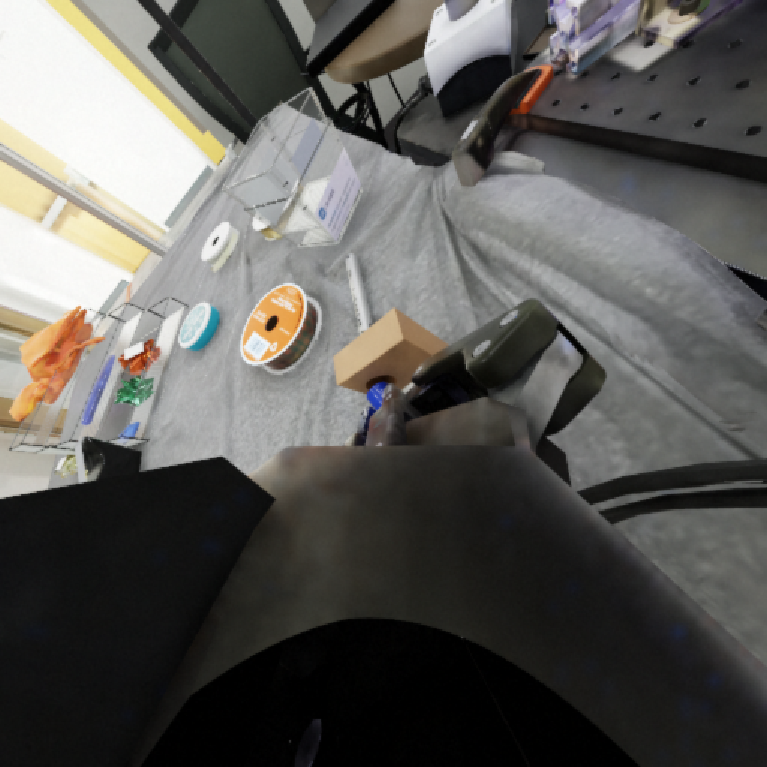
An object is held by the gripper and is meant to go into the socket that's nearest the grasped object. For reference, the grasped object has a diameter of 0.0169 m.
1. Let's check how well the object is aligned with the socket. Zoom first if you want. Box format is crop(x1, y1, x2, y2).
crop(290, 310, 440, 460)
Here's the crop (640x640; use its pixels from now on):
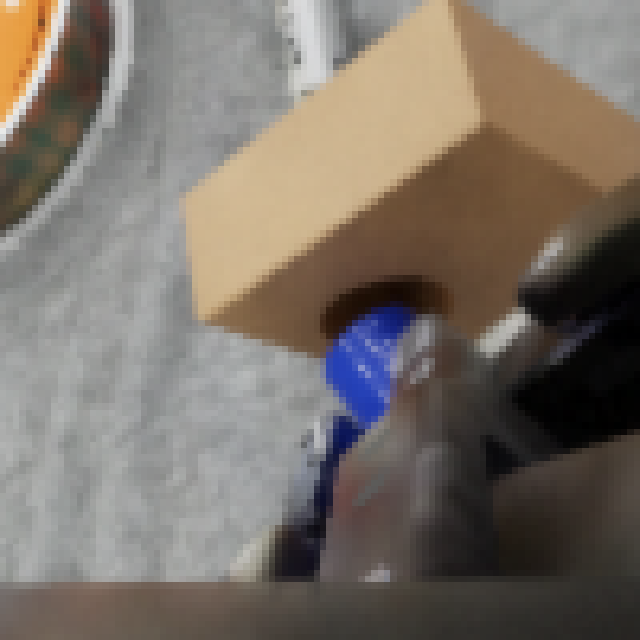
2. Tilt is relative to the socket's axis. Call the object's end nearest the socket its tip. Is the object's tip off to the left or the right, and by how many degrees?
The left, 24°
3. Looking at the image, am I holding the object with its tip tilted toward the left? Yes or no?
Yes
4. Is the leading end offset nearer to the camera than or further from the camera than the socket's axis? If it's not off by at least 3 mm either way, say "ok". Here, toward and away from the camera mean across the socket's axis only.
ok
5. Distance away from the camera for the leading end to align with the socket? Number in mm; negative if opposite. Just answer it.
1.2
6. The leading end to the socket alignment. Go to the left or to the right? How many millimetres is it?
Right, 3.6 mm
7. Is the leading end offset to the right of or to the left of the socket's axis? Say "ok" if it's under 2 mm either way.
Left
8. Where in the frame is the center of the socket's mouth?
(387, 314)
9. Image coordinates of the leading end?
(370, 346)
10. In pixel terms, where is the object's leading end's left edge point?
(322, 376)
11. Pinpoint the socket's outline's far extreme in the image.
(393, 344)
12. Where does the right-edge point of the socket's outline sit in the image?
(454, 299)
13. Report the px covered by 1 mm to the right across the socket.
6.5
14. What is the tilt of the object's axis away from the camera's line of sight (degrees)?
61 deg
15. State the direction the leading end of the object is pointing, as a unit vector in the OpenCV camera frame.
[-0.56, -0.66, 0.50]
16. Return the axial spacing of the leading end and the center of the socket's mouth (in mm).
5.5 mm
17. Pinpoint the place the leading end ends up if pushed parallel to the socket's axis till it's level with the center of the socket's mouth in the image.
(363, 315)
